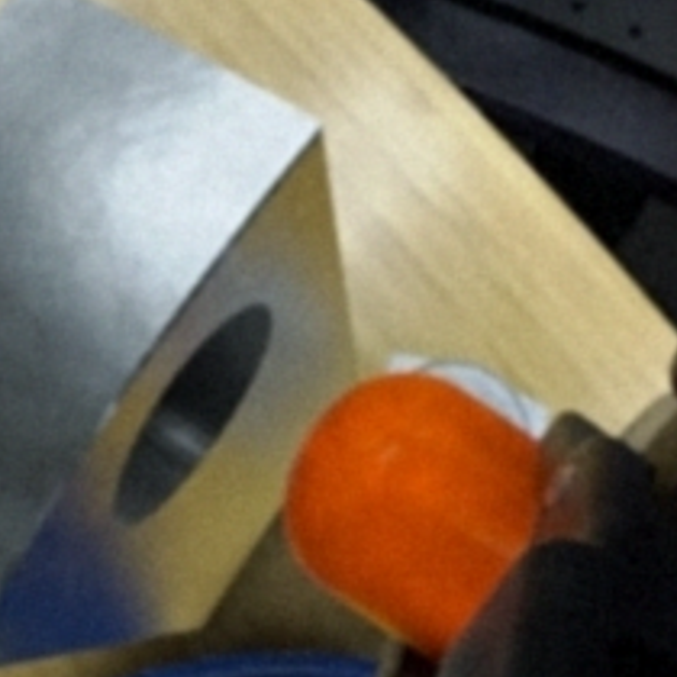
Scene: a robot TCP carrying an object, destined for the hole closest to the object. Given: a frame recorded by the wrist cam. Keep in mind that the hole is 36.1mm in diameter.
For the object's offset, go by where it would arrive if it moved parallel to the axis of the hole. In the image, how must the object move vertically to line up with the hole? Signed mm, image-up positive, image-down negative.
-6.8 mm
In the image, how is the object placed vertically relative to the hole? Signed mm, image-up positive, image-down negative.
+6.8 mm
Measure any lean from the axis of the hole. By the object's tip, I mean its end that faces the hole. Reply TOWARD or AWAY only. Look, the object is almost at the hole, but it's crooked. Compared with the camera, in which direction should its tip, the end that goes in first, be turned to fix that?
AWAY
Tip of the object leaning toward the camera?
Yes
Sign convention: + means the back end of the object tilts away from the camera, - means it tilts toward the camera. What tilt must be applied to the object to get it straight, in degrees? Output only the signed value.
-2
